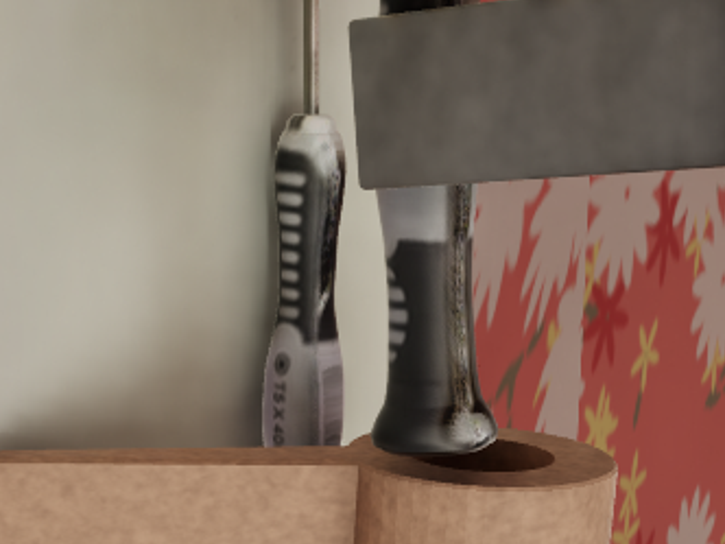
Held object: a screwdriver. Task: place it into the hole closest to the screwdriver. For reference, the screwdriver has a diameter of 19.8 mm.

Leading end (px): [434, 448]
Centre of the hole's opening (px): [480, 454]
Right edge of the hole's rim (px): [555, 458]
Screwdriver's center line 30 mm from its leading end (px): [427, 253]
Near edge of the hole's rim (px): [479, 471]
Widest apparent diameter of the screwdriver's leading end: 124 px
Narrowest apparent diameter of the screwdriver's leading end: 23 px
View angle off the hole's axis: 77°
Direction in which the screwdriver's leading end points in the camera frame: [0.08, 0.96, 0.28]
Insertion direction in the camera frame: [-0.02, 0.94, 0.33]
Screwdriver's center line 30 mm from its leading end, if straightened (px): [449, 254]
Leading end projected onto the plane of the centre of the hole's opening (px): [432, 470]
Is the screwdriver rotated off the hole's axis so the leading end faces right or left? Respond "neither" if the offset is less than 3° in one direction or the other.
Right
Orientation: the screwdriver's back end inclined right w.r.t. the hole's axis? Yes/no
No
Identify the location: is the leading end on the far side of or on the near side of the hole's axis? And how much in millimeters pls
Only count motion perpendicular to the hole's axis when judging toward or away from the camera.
Near side, 13 mm
